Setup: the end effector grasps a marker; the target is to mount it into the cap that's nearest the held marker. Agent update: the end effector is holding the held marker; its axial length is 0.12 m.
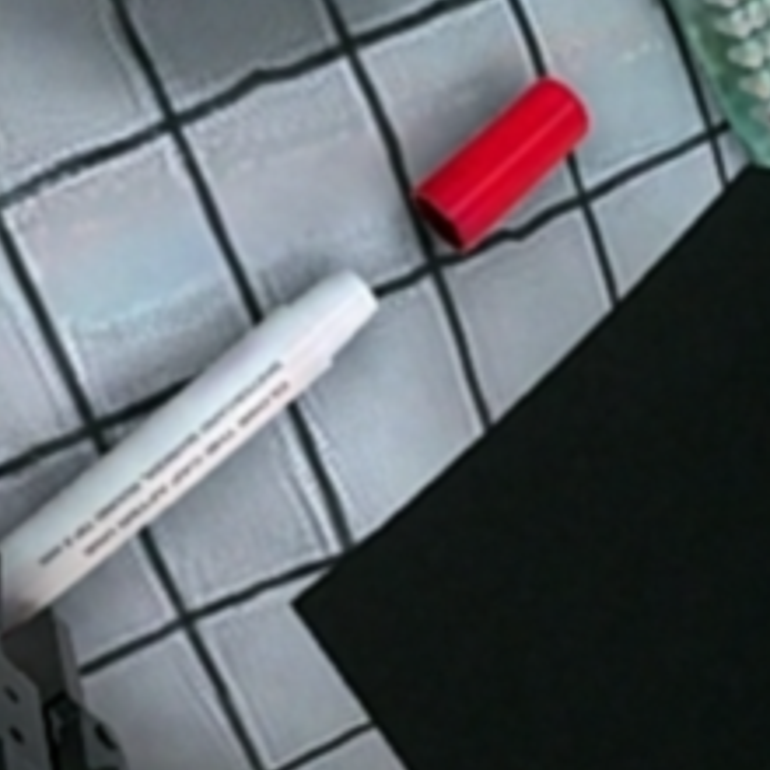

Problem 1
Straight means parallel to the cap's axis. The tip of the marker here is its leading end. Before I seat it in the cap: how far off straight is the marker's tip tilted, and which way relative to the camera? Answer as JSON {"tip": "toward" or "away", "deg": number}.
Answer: {"tip": "away", "deg": 4.6}
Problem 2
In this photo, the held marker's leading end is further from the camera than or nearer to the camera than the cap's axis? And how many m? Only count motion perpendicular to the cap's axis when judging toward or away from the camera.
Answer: Hard to tell from this view: somewhere between 0.0040 m nearer and 0.0080 m further. A closer look or another angle would help.
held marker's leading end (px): (359, 286)
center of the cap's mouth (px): (438, 222)
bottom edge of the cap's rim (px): (460, 248)
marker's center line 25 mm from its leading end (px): (263, 372)
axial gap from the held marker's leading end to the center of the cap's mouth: 0.0199 m
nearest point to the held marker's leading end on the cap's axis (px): (363, 288)
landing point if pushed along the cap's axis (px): (433, 220)
